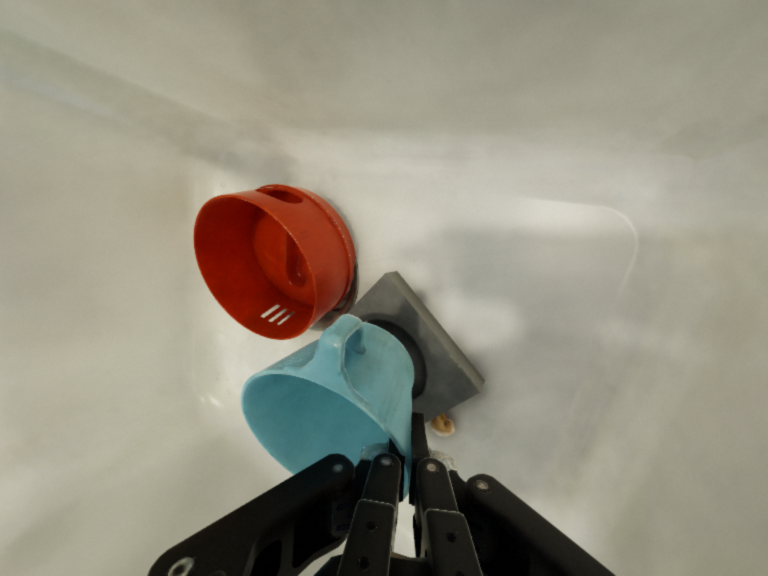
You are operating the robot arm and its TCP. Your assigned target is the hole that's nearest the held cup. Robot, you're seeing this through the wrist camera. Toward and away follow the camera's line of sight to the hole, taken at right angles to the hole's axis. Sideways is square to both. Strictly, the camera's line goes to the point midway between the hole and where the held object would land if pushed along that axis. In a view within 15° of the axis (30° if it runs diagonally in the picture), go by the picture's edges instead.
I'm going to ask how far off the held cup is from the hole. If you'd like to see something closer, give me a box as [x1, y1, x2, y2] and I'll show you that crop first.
[250, 250, 480, 480]
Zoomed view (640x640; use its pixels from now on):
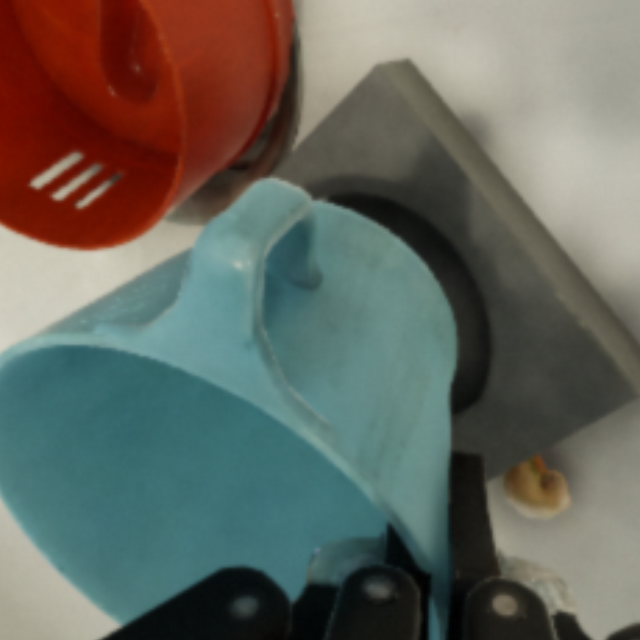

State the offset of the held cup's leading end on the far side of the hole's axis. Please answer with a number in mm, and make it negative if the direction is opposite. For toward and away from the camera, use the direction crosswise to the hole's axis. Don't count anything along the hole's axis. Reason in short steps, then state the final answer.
Leading end at (330, 305), hole at (368, 319)
Gap along the axis ≈ 20.1 mm
Pushed straight in, it lands at (369, 279)
Its miss has a component of 23.4 px towards the camera
Scale that way ≈ 2.86 px/mm
Offset = 23.4 / 2.86 = 8.2 mm
So: -8.2

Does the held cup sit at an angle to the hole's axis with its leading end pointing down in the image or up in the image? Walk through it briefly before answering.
Leading end at (330, 305)
50 mm back along its center line: (232, 472)
If it were straight, that would be at (193, 398)
The difference has a component of 84.0 px down in the image
At about 5.19 px/mm, that's 84.0 / 5.19 = 16.2 mm
Its back end leans asin(16.2 / 50) = 19° that way, so its leading end points up in the image
So: Up
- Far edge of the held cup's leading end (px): (261, 352)
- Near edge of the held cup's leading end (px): (415, 247)
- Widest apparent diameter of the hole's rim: 267 px
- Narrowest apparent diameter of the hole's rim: 206 px
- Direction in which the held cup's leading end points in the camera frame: [0.35, -0.44, 0.83]
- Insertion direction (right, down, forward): [0.49, -0.13, 0.86]
